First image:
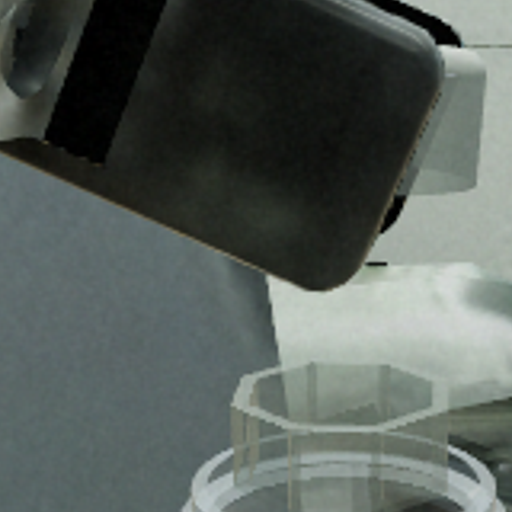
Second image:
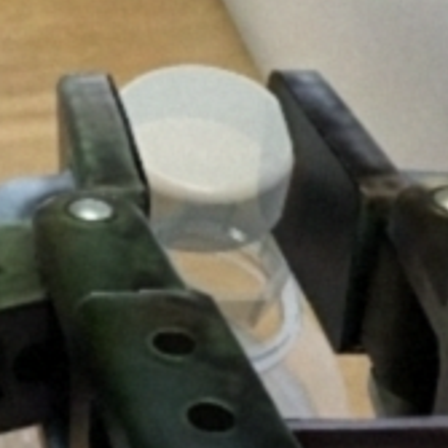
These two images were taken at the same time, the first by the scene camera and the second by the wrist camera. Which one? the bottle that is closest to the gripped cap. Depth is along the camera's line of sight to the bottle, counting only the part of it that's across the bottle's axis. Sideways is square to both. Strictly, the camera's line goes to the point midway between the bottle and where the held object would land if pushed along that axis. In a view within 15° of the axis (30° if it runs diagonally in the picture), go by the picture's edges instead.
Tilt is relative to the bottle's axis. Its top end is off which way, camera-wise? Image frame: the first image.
Away from the camera.

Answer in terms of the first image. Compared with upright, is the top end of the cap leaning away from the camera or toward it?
away

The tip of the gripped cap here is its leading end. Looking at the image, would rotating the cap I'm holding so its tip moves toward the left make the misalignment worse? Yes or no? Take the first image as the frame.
Yes

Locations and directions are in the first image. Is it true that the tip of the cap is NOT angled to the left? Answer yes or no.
no

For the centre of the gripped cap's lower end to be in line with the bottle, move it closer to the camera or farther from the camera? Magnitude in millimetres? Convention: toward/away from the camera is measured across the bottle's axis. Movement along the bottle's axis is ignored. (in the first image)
closer, 9.3 mm

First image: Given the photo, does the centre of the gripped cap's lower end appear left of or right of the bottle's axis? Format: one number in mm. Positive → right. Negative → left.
-0.6

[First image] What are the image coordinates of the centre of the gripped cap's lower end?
(334, 175)

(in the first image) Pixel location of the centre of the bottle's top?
(341, 392)

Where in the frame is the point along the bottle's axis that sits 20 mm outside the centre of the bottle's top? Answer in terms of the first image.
(341, 165)

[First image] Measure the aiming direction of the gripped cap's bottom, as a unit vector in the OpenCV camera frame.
[-0.05, 0.95, 0.32]

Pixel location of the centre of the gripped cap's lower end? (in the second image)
(191, 181)

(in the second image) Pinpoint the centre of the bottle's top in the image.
(225, 247)

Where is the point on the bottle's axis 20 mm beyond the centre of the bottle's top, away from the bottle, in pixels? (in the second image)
(259, 161)

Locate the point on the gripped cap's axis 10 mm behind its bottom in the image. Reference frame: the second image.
(200, 130)

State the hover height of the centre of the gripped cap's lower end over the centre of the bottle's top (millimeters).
17.3 mm

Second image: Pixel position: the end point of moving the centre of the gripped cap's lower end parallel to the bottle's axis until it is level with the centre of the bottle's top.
(166, 255)

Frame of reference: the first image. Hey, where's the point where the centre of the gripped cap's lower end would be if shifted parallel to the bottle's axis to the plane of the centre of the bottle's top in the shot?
(335, 359)
